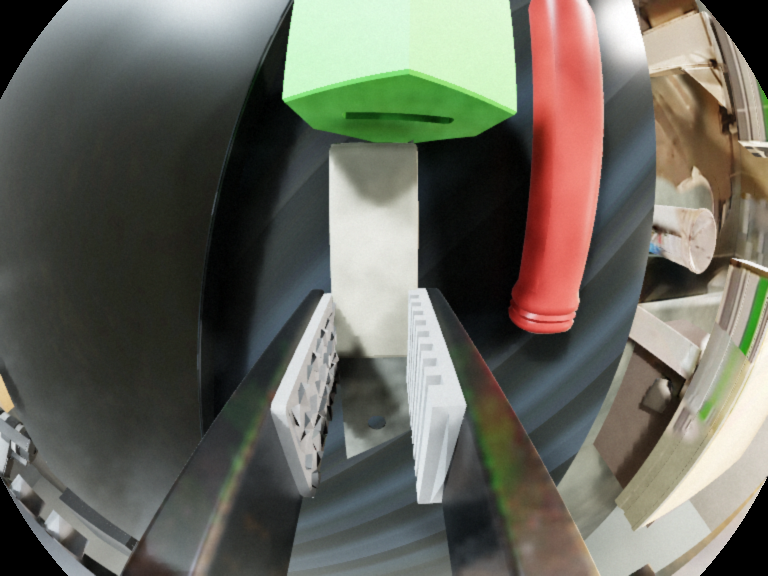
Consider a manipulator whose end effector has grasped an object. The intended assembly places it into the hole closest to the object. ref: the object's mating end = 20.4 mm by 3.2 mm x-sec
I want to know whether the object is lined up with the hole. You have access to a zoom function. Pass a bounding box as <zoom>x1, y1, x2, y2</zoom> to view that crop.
<zoom>220, 0, 650, 430</zoom>
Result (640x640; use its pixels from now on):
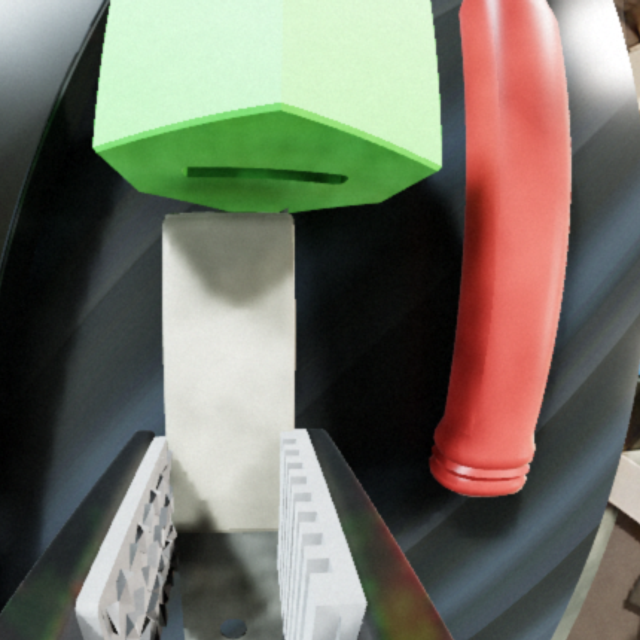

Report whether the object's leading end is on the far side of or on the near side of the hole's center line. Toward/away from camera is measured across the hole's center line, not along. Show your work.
Leading end at (230, 205), hole at (265, 173)
Gap along the axis ≈ 3.7 mm
Pushed straight in, it lands at (231, 182)
Its miss has a component of 10.1 px to the far side
Scale that way ≈ 1.65 px/mm
Offset = 10.1 / 1.65 = 6.1 mm
=> far side

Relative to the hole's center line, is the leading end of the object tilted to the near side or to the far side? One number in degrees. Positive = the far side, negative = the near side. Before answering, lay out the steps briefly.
Leading end at (230, 205)
50 mm back along its center line: (226, 523)
If it were straight, that would be at (223, 507)
The difference has a component of 17.7 px to the near side
At about 2.91 px/mm, that's 17.7 / 2.91 = 6.1 mm
Its tail end leans asin(6.1 / 50) = 7° that way, so its leading end points to the far side
=> 7

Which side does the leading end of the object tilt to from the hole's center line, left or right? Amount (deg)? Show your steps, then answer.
Leading end at (230, 205)
50 mm back along its center line: (226, 523)
If it were straight, that would be at (223, 507)
The difference has a component of 4.2 px right
At about 5.93 px/mm, that's 4.2 / 5.93 = 0.7 mm
Its tail end leans asin(0.7 / 50) = 1° that way, so its leading end points left
=> 1 degree left

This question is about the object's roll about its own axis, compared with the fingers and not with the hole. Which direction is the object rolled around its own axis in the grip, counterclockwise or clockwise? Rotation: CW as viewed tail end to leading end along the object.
clockwise
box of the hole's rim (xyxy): [179, 167, 351, 185]
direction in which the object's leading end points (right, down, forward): [0.02, -0.98, -0.19]
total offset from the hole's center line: 7.7 mm
